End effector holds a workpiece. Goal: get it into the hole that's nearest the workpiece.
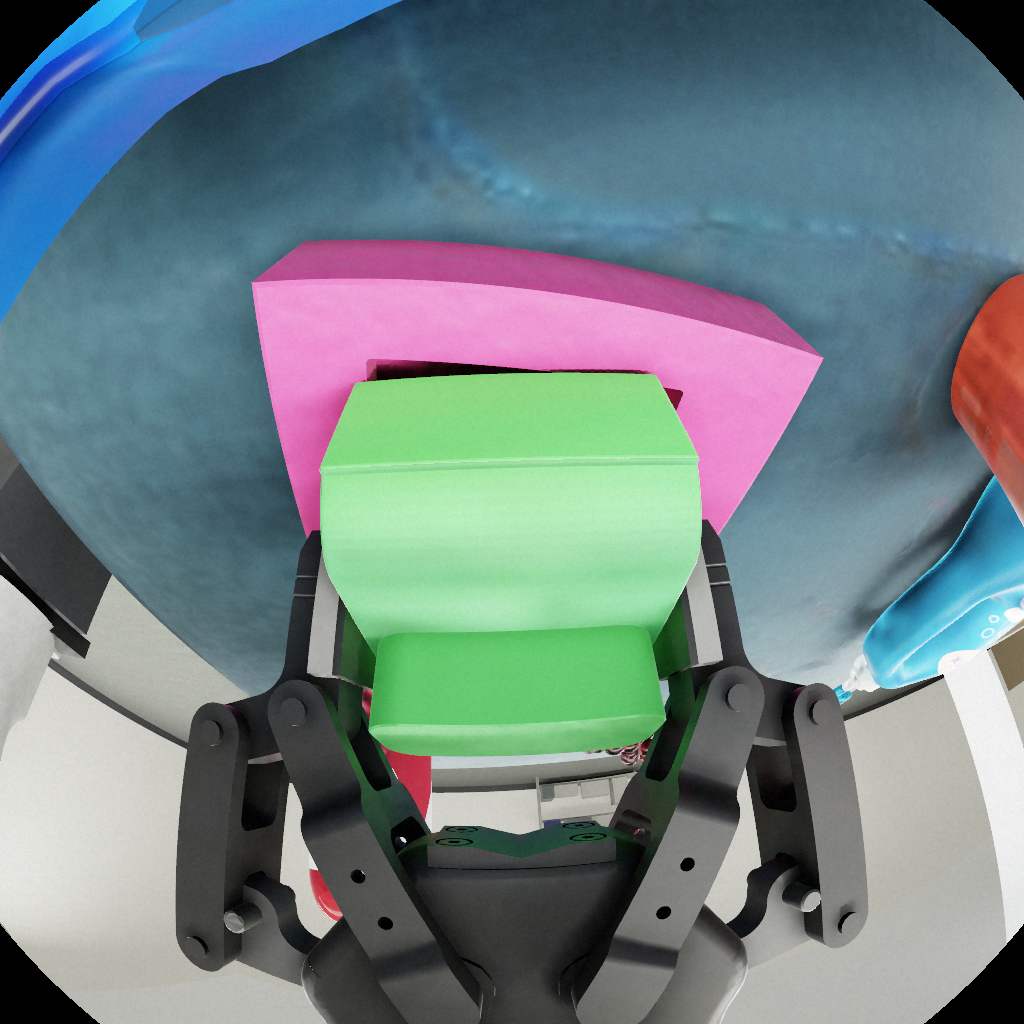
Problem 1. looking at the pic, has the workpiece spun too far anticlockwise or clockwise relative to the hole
anticlockwise
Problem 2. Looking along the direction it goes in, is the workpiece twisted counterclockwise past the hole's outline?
Yes.
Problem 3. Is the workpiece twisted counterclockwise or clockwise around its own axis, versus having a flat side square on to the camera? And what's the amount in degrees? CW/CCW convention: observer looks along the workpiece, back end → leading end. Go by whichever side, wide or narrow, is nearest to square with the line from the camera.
Clockwise, 1 deg
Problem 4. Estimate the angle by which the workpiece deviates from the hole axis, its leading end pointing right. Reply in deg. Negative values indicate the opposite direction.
1
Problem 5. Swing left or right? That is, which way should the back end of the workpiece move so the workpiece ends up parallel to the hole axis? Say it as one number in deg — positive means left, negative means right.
-1
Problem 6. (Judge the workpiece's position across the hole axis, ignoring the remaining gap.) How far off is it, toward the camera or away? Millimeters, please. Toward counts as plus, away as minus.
+2.8 mm
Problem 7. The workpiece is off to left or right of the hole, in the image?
Left
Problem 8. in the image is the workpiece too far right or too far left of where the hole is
too far left
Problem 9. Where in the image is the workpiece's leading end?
(508, 486)
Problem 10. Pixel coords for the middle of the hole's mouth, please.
(511, 489)
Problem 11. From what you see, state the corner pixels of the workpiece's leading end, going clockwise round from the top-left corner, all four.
(353, 382), (658, 374), (614, 558), (405, 564)
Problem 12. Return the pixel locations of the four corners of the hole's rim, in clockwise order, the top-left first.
(365, 358), (684, 390), (601, 571), (384, 563)
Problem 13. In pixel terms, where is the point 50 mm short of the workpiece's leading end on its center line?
(516, 687)
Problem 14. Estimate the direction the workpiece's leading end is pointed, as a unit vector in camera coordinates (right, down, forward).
[-0.03, -0.74, 0.68]
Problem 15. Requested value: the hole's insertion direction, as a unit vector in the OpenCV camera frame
[-0.06, -0.73, 0.68]
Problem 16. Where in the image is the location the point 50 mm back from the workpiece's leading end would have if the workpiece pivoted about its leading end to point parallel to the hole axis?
(523, 686)
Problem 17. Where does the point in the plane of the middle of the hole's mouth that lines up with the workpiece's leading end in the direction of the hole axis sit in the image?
(508, 480)
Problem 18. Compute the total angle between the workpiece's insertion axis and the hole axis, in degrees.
1 deg
